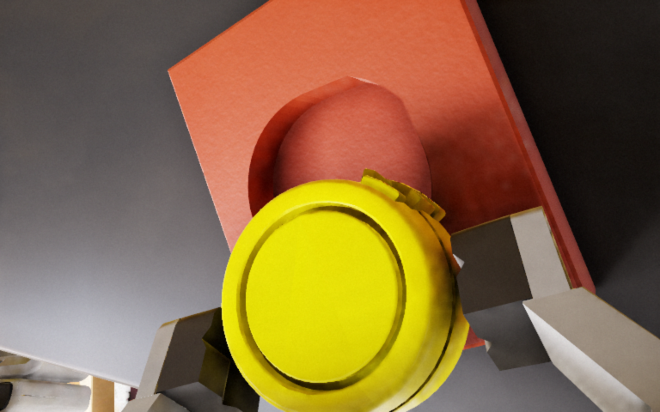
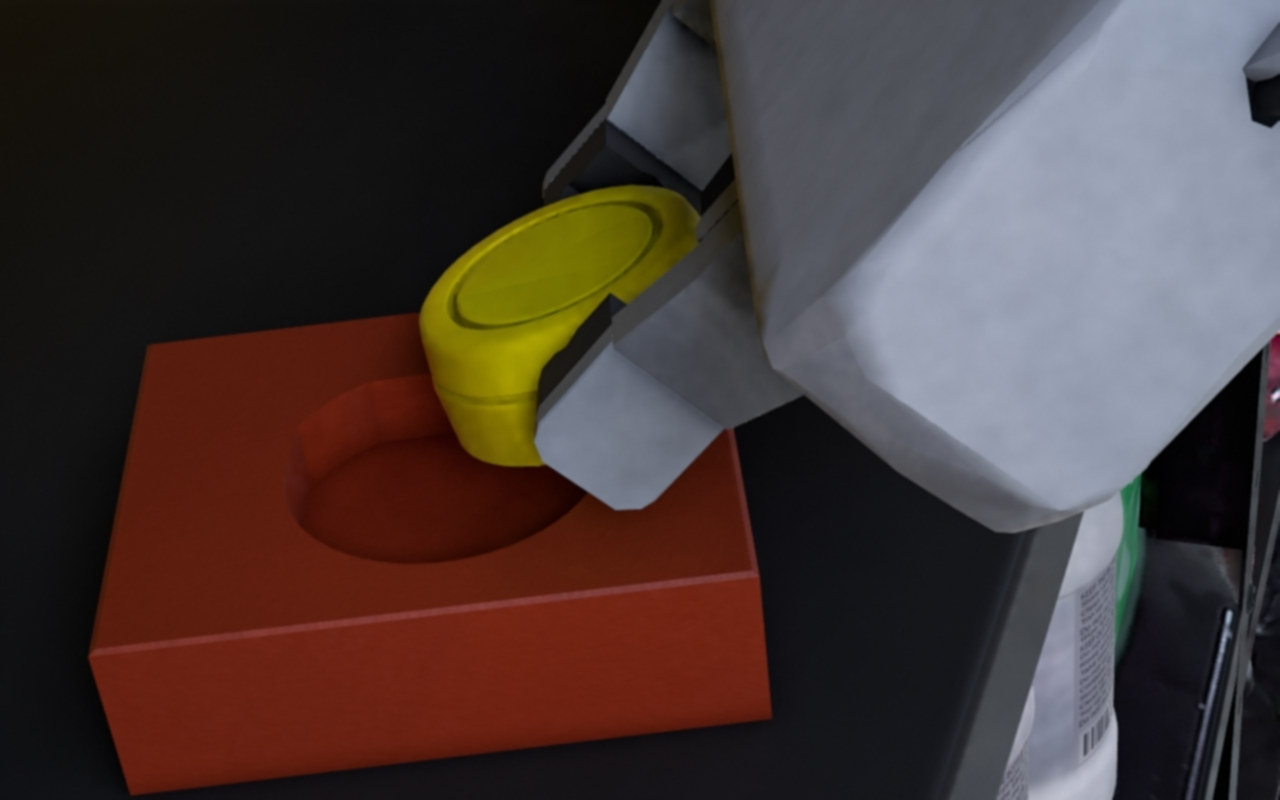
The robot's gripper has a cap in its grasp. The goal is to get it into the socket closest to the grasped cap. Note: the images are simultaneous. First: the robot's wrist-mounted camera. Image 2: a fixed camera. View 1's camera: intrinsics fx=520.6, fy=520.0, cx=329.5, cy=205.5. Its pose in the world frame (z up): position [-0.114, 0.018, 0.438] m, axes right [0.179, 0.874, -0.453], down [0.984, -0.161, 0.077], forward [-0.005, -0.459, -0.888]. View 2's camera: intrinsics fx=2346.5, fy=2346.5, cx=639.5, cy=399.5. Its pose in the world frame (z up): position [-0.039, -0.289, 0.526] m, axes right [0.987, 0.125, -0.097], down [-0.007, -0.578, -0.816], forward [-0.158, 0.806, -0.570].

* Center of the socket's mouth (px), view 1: (333,185)
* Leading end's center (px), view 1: (361,295)
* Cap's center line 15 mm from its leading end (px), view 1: (327,288)
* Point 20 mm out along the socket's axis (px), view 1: (285,189)
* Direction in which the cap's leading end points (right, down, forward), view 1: [0.44, 0.22, 0.87]
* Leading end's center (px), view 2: (599,371)
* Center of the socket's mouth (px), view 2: (438,458)
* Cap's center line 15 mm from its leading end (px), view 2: (556,280)
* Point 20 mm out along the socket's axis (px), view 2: (416,339)
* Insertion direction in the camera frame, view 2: [0.10, 0.82, 0.57]
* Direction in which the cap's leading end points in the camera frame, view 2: [0.38, 0.81, 0.46]
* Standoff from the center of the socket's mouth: 9.9 mm
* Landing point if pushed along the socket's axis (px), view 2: (606,429)
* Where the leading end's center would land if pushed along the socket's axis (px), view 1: (379,284)
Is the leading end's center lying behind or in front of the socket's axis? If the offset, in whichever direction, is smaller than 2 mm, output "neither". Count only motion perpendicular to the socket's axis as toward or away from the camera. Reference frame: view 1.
In front
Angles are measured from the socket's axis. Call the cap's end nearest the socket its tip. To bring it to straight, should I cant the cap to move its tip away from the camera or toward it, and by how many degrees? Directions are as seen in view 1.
Tip toward the camera, 5.4°
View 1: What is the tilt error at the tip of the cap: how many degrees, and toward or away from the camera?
5.4° away from the camera
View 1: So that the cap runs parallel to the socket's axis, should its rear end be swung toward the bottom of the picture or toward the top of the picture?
Down
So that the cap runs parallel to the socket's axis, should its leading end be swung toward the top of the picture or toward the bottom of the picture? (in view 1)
Up
